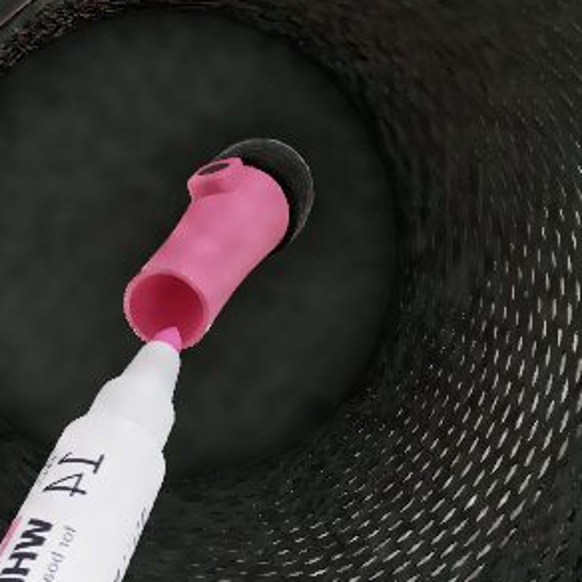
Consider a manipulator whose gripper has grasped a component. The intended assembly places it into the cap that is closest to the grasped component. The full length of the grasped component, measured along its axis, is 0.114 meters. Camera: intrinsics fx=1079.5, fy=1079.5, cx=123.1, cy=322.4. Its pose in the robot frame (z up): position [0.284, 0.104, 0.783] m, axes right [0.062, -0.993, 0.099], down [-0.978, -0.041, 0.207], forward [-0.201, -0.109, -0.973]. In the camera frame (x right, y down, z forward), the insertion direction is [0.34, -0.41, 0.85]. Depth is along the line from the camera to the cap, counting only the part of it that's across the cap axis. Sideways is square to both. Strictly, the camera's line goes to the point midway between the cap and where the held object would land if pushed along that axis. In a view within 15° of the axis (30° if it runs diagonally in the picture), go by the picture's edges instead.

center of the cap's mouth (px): (166, 309)
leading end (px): (174, 329)
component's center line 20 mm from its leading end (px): (124, 432)
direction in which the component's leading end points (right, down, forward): [0.29, -0.52, 0.81]
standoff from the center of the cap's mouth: 2.9 mm
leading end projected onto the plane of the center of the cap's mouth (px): (181, 319)
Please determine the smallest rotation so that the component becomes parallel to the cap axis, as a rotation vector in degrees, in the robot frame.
[-3, 5, -3]
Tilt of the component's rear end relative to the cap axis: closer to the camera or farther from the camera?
farther
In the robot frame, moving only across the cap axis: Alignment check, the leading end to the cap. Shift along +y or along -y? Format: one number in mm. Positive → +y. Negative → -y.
+1.8
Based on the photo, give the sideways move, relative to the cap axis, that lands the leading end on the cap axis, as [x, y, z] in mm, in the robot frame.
[0.9, 1.8, -0.6]
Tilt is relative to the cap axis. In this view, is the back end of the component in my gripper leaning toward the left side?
No
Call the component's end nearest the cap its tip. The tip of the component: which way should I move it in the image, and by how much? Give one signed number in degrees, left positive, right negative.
-6°
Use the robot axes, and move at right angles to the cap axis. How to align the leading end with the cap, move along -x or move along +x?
+x
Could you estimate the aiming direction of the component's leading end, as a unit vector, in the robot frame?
[0.36, -0.35, -0.86]
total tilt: 7°
